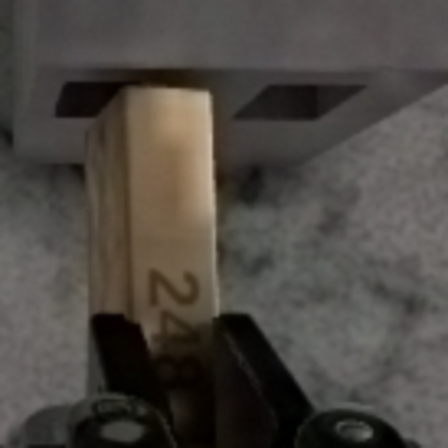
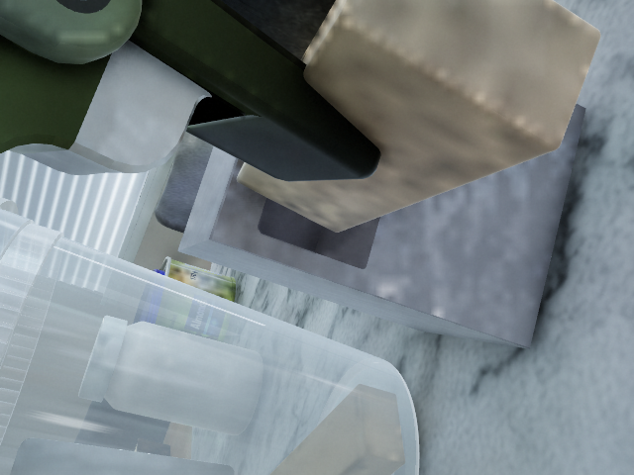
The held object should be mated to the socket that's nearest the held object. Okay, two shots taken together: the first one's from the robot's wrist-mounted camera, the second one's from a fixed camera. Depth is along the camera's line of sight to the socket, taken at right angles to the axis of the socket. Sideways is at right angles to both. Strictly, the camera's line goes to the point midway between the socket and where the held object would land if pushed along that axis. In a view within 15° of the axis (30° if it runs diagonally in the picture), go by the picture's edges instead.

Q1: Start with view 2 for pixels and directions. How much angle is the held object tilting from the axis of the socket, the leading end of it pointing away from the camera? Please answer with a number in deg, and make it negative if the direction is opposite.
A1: 4

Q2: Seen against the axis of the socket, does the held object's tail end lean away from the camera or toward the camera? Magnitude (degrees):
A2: toward, 4 degrees

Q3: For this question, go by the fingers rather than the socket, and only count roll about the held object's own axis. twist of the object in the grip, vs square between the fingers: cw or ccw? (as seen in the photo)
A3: cw

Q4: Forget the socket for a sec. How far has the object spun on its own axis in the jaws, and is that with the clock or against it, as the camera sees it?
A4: 7 degrees with the clock

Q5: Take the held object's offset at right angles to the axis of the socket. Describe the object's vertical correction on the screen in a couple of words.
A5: Move it down

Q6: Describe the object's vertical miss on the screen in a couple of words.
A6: Too far up

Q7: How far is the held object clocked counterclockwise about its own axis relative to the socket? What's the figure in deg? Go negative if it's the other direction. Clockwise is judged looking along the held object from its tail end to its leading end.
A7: -8

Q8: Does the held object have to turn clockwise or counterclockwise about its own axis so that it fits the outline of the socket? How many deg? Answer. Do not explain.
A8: counterclockwise, 8 degrees

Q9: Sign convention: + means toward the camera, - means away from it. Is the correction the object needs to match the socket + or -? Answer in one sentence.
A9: The correction is -.

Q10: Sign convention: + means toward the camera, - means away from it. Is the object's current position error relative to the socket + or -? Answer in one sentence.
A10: The error is +.

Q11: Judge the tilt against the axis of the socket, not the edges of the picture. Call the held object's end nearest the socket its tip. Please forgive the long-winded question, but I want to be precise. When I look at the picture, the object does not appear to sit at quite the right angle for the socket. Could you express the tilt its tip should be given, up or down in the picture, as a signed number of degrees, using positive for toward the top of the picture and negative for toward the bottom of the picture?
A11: +3°

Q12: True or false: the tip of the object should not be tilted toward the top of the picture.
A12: False
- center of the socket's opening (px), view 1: x=104, y=101
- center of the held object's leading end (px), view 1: x=144, y=110
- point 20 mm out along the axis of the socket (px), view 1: x=105, y=217
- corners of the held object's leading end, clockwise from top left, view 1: x=123, y=83, x=212, y=88, x=162, y=133, x=83, y=129
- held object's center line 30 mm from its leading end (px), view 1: x=146, y=291
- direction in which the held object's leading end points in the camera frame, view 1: [0.00, -0.99, 0.11]
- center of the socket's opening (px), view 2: x=322, y=217
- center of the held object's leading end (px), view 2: x=300, y=179
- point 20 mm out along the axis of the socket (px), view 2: x=358, y=207
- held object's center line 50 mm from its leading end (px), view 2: x=386, y=112
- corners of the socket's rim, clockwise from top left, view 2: x=277, y=161, x=384, y=203, x=365, y=270, x=255, y=231
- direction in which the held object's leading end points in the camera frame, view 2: [-0.26, 0.09, 0.96]
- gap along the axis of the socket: 3.4 mm
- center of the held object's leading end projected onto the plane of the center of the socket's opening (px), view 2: x=295, y=181
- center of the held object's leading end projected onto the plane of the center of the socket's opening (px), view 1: x=143, y=89

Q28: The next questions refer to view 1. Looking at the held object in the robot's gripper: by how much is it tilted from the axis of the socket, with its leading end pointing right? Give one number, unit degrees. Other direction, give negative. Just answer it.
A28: -1

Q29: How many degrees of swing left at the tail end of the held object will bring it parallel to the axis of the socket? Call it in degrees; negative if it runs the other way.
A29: 1
